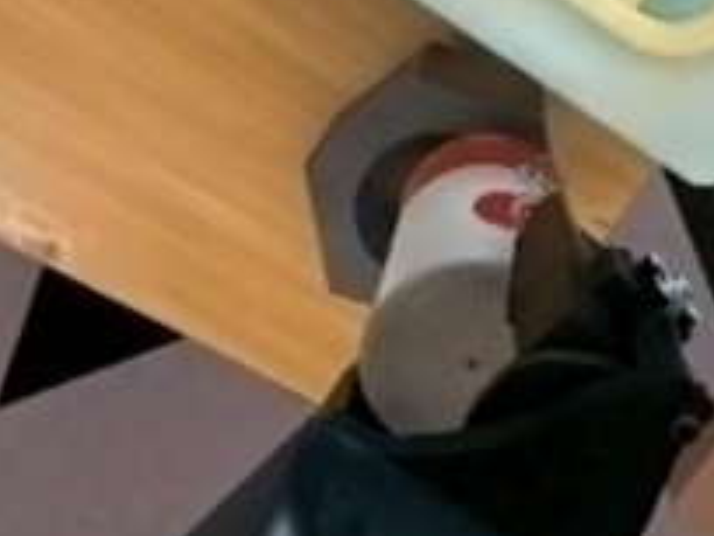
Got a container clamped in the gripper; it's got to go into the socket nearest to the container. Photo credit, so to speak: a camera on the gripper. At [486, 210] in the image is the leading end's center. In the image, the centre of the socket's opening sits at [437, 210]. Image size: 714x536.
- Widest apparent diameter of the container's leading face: 169 px
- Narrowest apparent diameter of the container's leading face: 150 px
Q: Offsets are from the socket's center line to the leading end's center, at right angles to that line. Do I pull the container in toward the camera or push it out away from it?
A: Push it out away from the camera, 10 mm.
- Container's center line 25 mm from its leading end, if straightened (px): [481, 258]
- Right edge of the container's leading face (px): [568, 220]
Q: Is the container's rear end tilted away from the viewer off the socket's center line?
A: Yes
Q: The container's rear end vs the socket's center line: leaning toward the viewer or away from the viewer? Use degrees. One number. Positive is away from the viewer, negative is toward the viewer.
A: 4
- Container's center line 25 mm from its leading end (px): [481, 265]
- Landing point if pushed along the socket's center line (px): [489, 185]
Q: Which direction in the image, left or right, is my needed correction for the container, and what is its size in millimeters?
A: Left, 14 mm
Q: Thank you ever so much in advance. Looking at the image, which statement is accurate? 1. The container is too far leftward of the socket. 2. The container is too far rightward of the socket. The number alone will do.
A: 2
